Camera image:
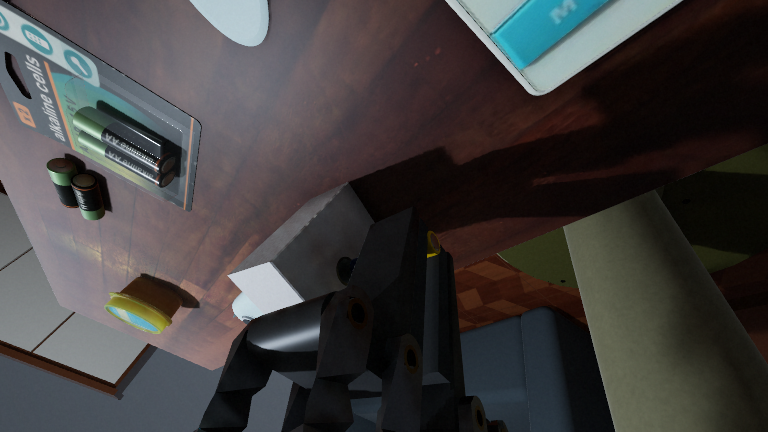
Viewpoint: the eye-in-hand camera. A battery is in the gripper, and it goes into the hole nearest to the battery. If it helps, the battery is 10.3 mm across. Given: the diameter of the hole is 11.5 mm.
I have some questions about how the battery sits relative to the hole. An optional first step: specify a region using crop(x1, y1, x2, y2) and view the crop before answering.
crop(310, 220, 410, 320)
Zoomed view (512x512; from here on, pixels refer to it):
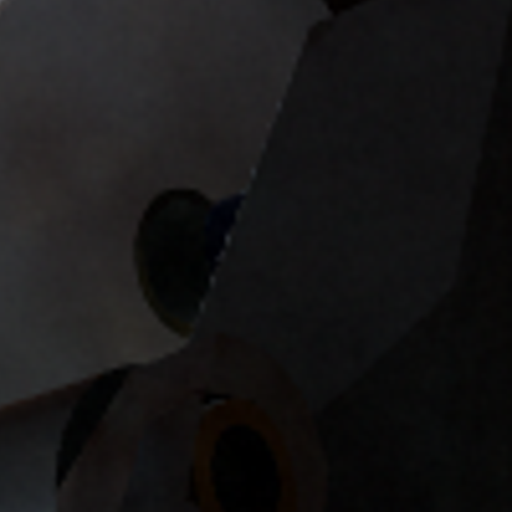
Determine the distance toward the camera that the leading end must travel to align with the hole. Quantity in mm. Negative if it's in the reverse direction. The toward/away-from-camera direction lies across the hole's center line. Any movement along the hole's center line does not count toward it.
2.3
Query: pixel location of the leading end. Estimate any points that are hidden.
[226, 254]
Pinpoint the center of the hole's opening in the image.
[189, 261]
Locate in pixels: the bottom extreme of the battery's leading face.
[239, 304]
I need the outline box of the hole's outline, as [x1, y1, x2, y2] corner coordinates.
[145, 201, 230, 323]
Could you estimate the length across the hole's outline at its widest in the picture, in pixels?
123 px
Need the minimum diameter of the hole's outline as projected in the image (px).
84 px
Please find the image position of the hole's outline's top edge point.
[177, 201]
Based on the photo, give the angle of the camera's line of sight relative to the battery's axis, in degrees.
52.2°
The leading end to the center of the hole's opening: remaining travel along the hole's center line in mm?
2.6 mm
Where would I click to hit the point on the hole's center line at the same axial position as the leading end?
[209, 256]
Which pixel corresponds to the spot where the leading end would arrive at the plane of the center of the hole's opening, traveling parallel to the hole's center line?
[205, 259]
